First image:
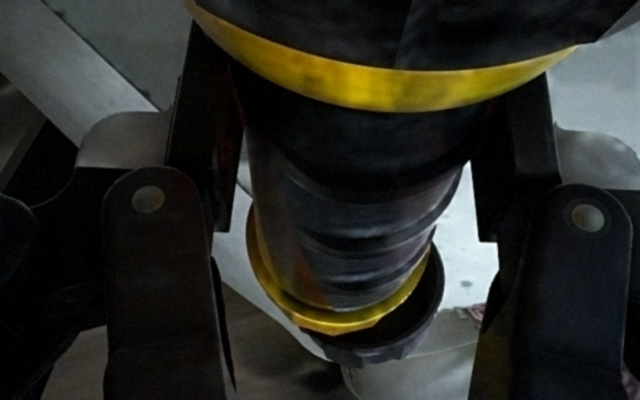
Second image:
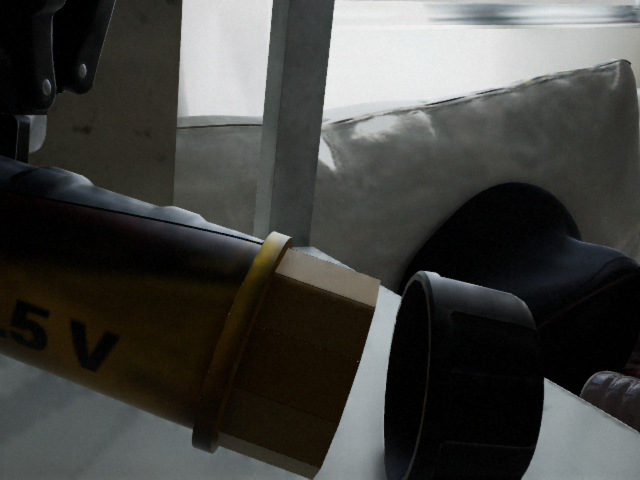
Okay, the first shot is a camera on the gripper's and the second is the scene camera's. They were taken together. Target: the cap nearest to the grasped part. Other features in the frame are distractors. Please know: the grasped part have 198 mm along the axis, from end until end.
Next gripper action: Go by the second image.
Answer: Tilt the grasped part's tail end 11° toward the bottom of the picture, pivoting on its leading end. Move the grasped part 1.2 mm toward the top of the picture and 9.1 mm further from the camera. Then guide it straight in.
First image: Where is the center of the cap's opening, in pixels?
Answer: x=363, y=273
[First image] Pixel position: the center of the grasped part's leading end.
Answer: x=334, y=260
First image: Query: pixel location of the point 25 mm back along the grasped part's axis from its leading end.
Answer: x=338, y=232
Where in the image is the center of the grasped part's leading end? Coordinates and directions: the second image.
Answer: x=346, y=374
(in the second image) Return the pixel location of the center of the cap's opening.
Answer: x=403, y=377
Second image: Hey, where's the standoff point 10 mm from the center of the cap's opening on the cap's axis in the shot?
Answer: x=362, y=371
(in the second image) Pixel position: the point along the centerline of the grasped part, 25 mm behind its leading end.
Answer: x=242, y=337
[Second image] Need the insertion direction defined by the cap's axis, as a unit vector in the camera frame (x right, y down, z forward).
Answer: [0.99, 0.14, 0.02]
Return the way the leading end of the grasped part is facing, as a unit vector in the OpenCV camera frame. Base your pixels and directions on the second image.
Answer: [0.94, 0.33, -0.04]
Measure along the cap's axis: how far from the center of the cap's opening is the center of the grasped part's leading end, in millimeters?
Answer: 14.7 mm
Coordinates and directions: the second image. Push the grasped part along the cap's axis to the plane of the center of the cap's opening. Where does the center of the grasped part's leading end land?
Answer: x=411, y=383
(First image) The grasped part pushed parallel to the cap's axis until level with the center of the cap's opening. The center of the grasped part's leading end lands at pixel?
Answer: x=336, y=281
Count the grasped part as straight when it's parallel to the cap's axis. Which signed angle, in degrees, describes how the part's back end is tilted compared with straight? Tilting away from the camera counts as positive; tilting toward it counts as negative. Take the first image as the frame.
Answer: -10°
